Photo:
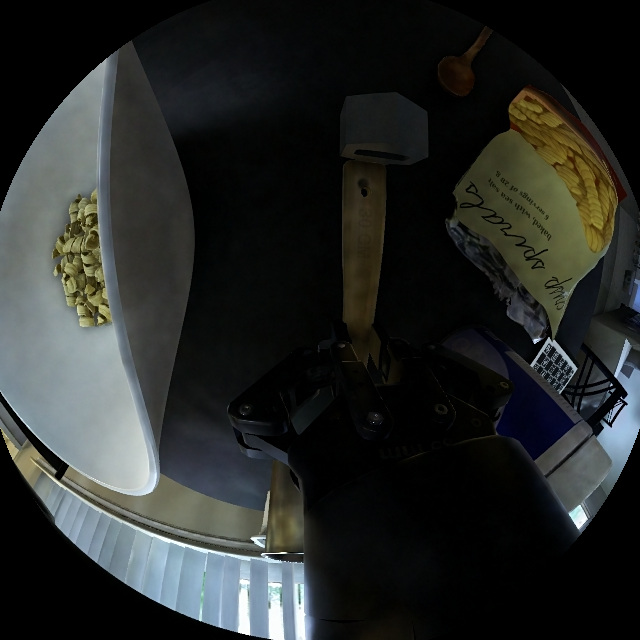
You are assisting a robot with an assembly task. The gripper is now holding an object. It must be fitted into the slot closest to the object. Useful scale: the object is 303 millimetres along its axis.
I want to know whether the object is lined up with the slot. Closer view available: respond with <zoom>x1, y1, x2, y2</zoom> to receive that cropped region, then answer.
<zoom>290, 110, 480, 300</zoom>
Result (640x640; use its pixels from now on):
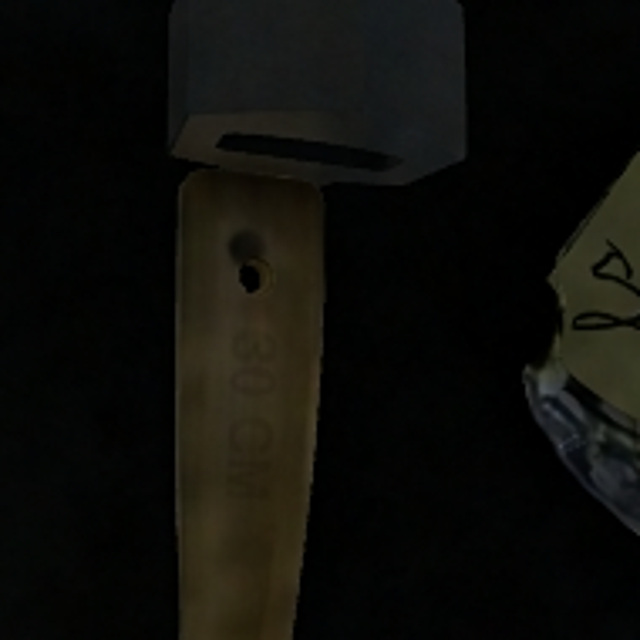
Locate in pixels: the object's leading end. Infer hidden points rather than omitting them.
[250, 175]
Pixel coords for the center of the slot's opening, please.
[310, 151]
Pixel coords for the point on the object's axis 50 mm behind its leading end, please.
[243, 443]
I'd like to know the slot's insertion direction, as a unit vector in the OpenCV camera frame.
[0.02, -0.90, -0.43]
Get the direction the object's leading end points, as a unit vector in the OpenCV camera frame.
[0.01, -0.90, -0.44]
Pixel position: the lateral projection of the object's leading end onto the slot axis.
[310, 157]
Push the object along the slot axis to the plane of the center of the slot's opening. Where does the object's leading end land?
[250, 170]
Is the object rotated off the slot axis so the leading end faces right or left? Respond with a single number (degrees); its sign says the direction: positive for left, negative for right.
0.7
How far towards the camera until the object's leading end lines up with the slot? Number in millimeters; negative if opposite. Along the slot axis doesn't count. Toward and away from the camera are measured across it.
15.7
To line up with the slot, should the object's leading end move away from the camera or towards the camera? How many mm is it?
towards, 15.7 mm
